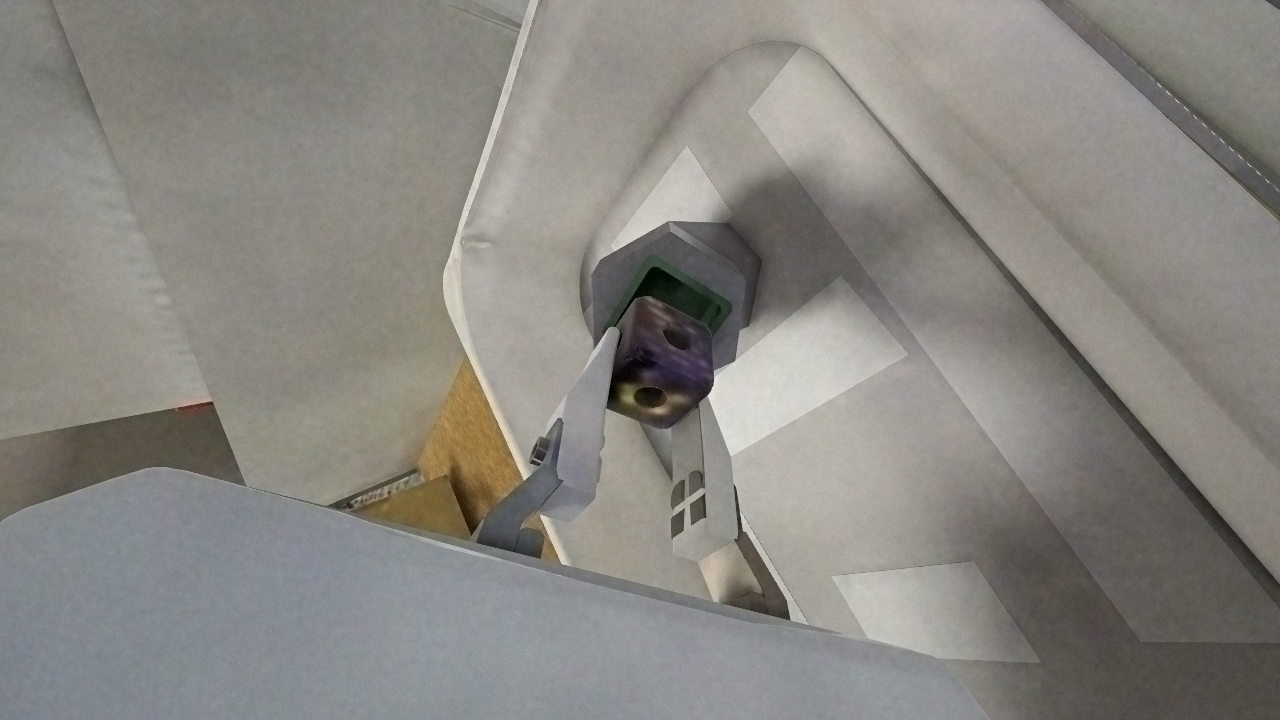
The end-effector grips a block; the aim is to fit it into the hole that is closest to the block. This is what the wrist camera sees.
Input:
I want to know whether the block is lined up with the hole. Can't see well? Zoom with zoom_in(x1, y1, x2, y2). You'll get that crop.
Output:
zoom_in(530, 200, 760, 430)
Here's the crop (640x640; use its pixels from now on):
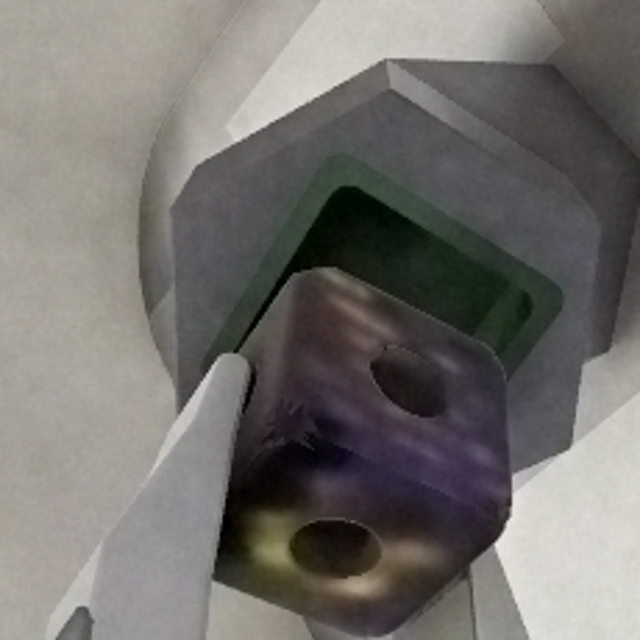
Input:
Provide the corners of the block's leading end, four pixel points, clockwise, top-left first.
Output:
(308, 247), (509, 349), (387, 479), (205, 396)
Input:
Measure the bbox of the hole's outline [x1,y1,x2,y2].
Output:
[222, 177, 541, 476]
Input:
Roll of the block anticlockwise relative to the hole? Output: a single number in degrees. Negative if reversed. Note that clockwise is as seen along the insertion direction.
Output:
1
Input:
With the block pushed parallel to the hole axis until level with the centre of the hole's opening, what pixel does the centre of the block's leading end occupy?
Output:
(352, 334)
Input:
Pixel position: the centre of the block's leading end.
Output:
(351, 374)
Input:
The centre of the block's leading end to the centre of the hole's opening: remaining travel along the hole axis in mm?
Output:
16.9 mm
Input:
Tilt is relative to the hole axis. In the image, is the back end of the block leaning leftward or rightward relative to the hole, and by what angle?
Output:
Leftward, 3°
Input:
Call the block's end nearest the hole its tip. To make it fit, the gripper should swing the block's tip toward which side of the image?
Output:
Left
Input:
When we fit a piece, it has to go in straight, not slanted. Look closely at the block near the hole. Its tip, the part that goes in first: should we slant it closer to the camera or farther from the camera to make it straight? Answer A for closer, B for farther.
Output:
B
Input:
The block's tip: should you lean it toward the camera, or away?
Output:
away
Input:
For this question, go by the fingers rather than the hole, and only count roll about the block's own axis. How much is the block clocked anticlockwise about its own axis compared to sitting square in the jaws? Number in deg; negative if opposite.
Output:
1
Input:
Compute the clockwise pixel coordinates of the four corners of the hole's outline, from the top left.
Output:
(341, 177), (541, 300), (411, 476), (222, 370)
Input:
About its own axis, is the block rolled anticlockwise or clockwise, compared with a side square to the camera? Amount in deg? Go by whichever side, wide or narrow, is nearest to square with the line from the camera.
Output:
Clockwise, 27°
